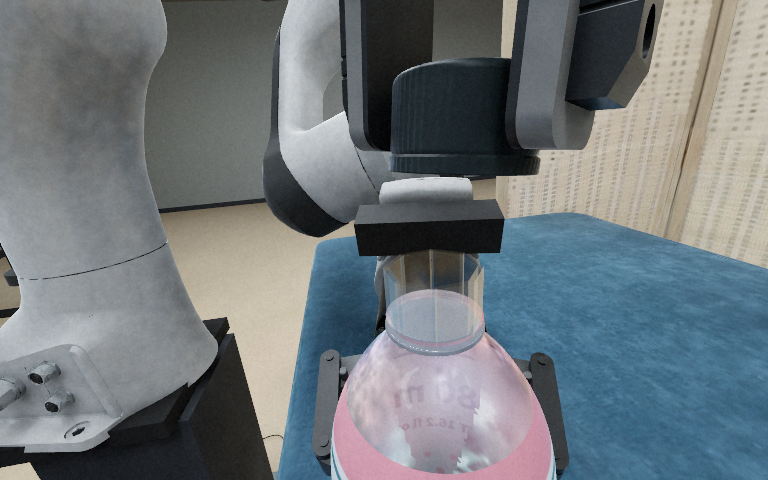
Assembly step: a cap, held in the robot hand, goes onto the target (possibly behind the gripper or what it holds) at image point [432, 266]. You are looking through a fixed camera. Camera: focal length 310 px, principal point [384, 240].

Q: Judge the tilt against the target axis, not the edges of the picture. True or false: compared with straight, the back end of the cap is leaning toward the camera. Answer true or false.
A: false

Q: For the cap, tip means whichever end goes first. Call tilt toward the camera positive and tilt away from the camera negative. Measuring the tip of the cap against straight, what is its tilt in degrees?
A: +5°

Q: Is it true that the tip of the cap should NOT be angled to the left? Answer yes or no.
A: yes

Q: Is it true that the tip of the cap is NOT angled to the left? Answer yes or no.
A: no

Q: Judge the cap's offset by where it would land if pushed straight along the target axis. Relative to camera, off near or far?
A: Near

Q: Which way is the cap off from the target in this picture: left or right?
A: right

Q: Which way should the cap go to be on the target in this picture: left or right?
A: left
